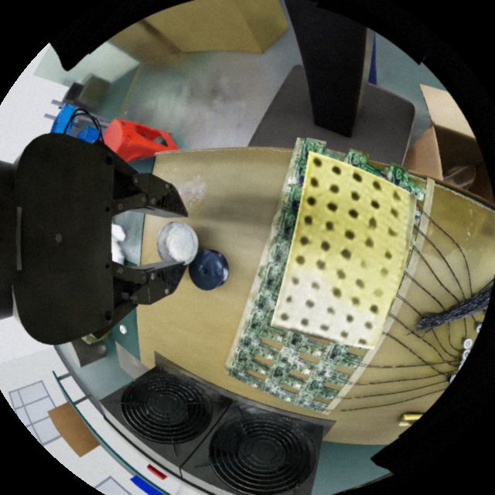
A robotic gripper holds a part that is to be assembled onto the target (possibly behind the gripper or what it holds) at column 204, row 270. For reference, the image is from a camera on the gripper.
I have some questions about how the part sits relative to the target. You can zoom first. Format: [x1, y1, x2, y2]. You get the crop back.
[120, 170, 250, 300]
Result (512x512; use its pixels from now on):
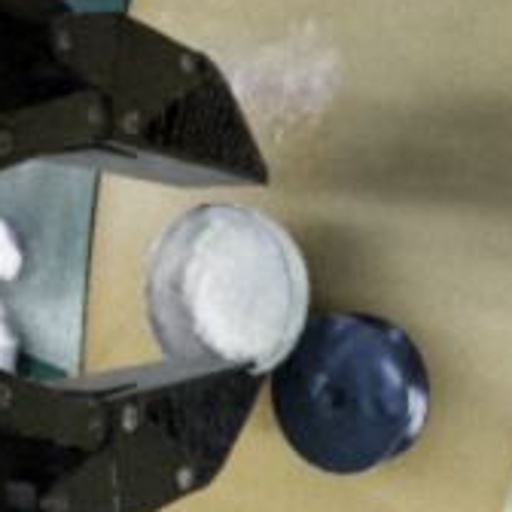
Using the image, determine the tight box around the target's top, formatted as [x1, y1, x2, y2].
[270, 316, 403, 475]
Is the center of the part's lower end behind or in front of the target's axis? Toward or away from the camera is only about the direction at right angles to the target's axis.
Behind
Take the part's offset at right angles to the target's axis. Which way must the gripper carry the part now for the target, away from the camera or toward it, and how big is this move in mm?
Toward the camera, 24.4 mm.
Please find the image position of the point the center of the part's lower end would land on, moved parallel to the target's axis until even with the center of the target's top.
(244, 292)
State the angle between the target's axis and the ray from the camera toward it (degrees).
35°
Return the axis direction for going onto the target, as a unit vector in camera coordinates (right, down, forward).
[0.37, -0.04, 0.93]
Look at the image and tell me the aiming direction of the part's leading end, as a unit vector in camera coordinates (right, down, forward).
[0.20, -0.05, 0.98]
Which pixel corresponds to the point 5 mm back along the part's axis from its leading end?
(220, 294)
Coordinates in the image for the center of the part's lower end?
(230, 293)
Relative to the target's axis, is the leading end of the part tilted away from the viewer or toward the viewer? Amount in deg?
Away, 10°
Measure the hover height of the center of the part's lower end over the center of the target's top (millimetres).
5.5 mm
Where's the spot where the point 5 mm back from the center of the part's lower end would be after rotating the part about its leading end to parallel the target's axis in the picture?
(218, 294)
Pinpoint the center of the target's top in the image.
(333, 396)
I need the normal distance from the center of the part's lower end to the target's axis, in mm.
38.5 mm
